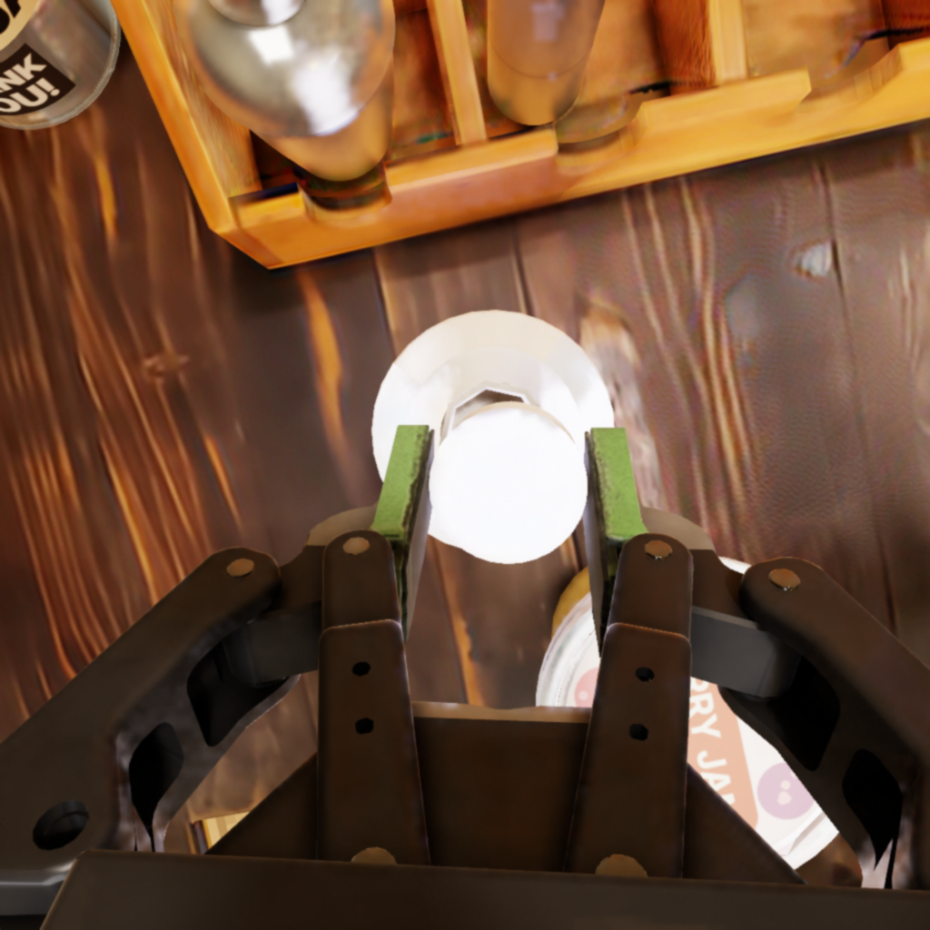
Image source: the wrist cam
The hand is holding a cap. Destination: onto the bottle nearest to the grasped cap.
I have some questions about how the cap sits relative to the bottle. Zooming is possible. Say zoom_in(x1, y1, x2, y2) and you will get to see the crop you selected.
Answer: zoom_in(360, 300, 660, 600)
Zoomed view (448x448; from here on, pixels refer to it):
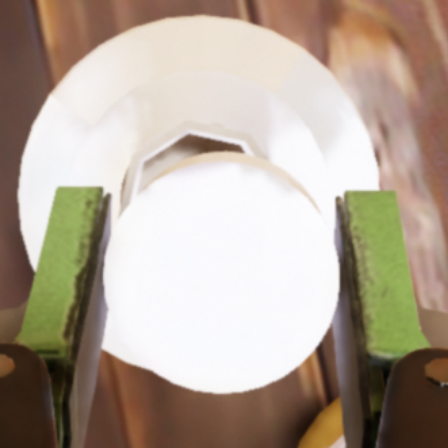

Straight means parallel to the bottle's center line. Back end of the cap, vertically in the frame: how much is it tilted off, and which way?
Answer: 6°, down

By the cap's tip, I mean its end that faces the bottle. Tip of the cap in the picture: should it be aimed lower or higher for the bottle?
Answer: lower

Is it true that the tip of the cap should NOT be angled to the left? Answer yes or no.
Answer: no

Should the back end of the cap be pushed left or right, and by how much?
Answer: Right, 3°

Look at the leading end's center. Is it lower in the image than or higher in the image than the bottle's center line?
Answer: lower

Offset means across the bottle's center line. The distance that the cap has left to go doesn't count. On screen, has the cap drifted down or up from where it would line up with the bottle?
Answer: Down

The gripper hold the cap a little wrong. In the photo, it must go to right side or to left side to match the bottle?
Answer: Left side

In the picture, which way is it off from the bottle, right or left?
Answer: right

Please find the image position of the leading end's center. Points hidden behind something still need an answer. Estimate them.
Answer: (224,256)

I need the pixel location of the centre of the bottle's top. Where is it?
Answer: (201,204)

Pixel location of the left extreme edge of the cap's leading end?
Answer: (119,255)

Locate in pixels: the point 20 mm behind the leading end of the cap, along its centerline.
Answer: (219,281)

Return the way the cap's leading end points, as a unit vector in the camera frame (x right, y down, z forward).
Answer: [0.09, -0.16, 0.98]

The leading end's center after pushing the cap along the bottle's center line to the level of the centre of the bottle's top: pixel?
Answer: (222,253)

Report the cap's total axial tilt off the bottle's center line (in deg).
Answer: 7°
